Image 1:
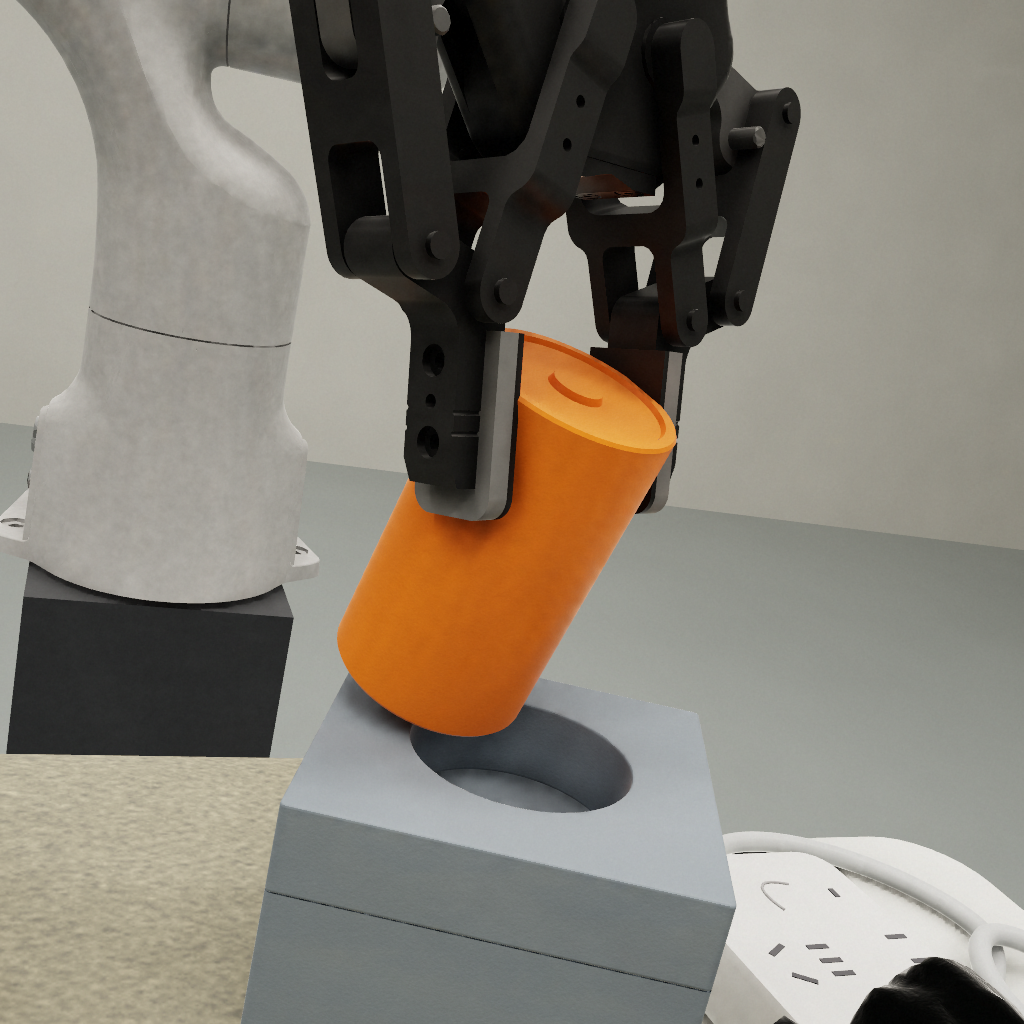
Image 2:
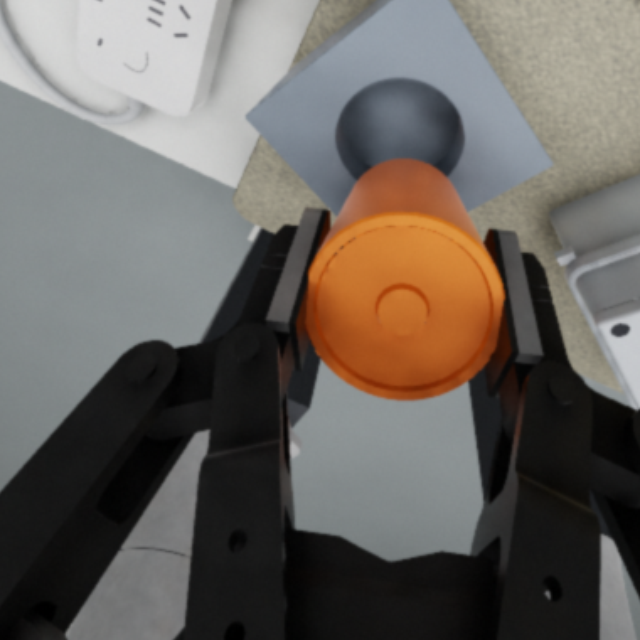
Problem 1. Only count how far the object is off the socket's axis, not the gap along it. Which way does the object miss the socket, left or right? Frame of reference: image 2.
right
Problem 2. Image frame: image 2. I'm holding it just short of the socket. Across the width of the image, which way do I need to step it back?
To the left.
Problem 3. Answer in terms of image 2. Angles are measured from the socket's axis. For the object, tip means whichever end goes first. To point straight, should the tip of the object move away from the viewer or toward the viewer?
toward
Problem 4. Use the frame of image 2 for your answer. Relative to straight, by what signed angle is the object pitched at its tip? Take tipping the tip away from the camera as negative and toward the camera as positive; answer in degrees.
-18°
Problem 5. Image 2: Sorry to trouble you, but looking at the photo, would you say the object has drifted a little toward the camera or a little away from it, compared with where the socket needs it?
away
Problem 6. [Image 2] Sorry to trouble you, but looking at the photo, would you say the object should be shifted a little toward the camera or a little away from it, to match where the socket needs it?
toward
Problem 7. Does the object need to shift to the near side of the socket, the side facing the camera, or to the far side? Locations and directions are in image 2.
near
